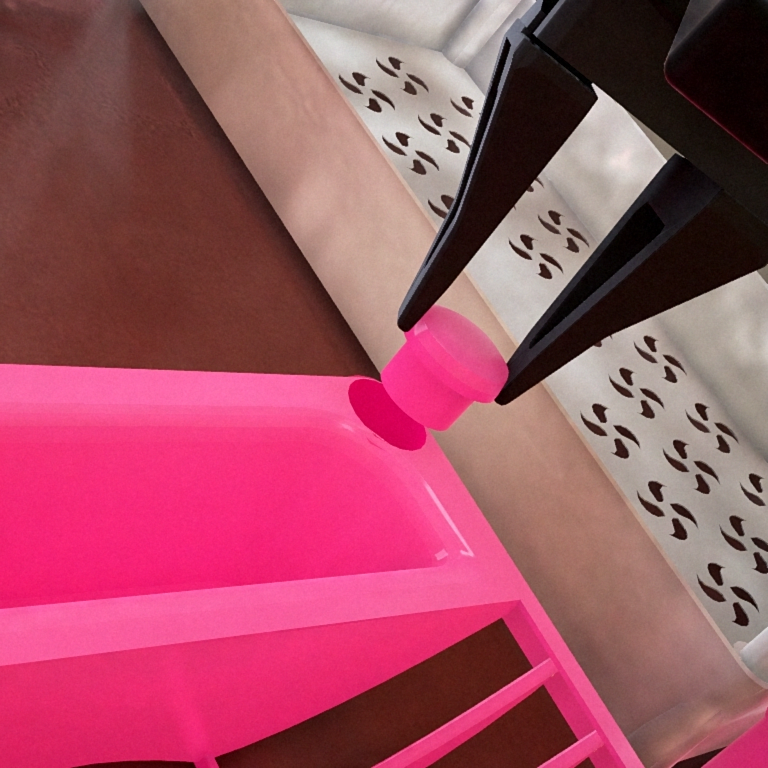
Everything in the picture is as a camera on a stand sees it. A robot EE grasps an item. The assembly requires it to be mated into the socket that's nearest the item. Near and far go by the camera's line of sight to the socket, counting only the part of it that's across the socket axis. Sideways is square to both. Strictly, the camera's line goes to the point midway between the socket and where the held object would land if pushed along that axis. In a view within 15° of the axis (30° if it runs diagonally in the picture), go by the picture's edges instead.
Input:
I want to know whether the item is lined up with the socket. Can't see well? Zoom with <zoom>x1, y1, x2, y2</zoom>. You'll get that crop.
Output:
<zoom>290, 300, 500, 510</zoom>
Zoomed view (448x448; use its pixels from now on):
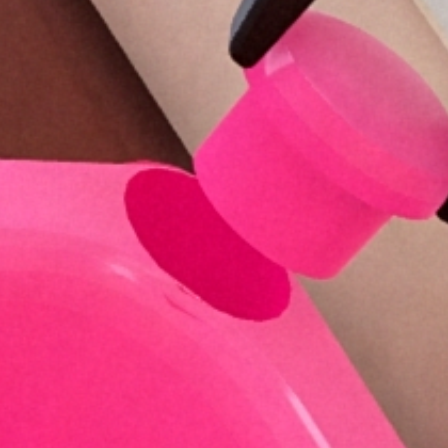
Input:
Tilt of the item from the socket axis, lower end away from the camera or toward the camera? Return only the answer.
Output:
toward
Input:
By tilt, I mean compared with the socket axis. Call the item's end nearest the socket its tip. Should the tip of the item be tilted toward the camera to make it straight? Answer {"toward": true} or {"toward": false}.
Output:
{"toward": false}
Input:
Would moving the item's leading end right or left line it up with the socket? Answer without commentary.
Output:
left
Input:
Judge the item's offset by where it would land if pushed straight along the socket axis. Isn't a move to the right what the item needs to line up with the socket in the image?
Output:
No
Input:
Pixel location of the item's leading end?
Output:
(268, 210)
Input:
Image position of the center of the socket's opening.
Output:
(207, 245)
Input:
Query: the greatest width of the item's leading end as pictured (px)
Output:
188
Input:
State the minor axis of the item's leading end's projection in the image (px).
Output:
74
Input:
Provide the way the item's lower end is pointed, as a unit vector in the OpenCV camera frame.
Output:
[-0.60, 0.69, 0.40]
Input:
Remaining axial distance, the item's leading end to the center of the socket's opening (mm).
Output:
8.7 mm
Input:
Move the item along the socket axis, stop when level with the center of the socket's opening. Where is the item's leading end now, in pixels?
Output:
(226, 258)
